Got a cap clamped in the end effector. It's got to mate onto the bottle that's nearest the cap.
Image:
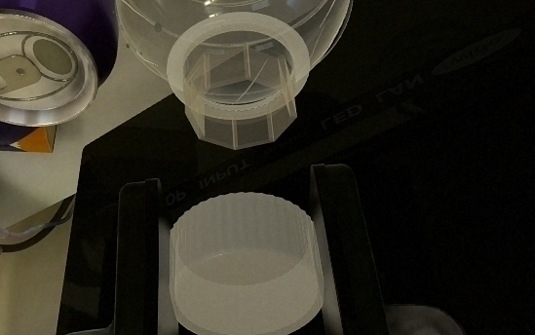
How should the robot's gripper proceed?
Tilt the cap's tail end 12° farther from the camera, pivoting on its leading end. Move the cap 2 mm right and 5 mm closer to the camera. Then guide it straight on.

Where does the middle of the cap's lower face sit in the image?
x=242, y=245

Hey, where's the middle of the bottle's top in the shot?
x=241, y=115

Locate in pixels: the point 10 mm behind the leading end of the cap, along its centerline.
x=245, y=286

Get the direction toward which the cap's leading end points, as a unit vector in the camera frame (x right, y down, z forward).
[-0.02, -0.71, 0.71]

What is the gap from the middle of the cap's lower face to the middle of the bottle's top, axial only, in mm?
29 mm

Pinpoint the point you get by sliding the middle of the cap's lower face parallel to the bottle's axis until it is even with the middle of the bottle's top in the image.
x=235, y=131

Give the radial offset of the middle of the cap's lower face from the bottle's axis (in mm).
5 mm
